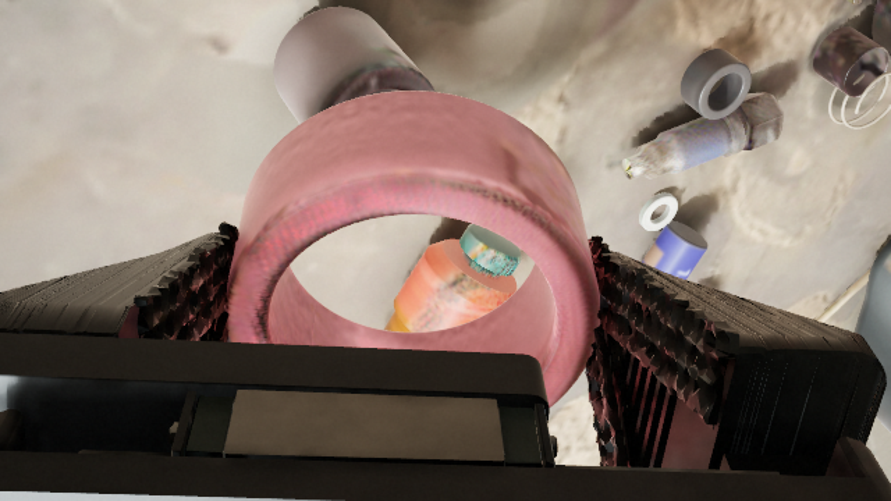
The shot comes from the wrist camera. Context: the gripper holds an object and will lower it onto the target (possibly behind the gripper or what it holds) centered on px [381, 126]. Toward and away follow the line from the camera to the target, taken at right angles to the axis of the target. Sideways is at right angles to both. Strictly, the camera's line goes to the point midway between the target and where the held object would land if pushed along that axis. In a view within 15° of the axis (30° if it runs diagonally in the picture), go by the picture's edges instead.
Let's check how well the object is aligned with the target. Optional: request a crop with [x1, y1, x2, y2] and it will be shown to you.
[170, 0, 660, 490]
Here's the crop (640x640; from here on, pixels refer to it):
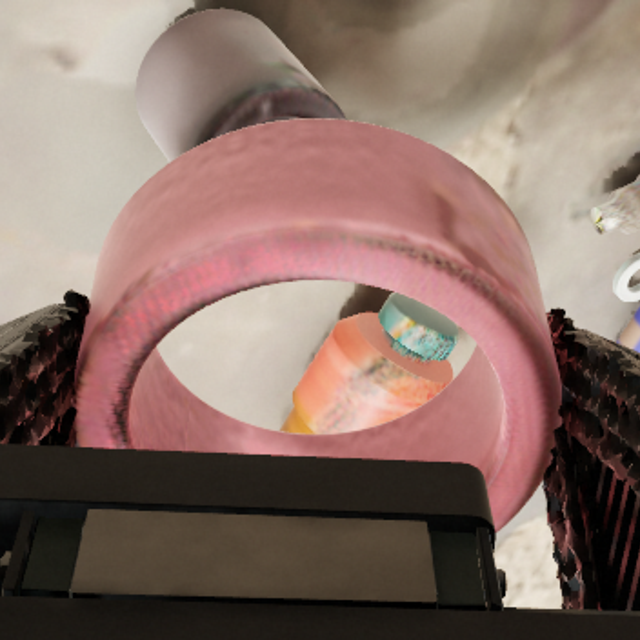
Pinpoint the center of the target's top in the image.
(276, 164)
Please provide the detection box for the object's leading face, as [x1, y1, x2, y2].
[94, 115, 535, 466]
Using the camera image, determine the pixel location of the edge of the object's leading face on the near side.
(208, 137)
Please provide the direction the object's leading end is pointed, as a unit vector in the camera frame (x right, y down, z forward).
[-0.03, -0.63, 0.78]
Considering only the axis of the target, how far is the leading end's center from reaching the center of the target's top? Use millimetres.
19 mm
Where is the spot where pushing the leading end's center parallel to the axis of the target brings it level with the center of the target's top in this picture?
(269, 243)
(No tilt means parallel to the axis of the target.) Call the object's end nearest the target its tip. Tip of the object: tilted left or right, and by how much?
Right by 20.7°
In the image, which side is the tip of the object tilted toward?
Right
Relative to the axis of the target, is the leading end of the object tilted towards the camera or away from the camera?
Away
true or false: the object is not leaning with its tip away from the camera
false
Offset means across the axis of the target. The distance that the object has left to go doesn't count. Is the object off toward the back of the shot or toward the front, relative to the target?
Toward the back
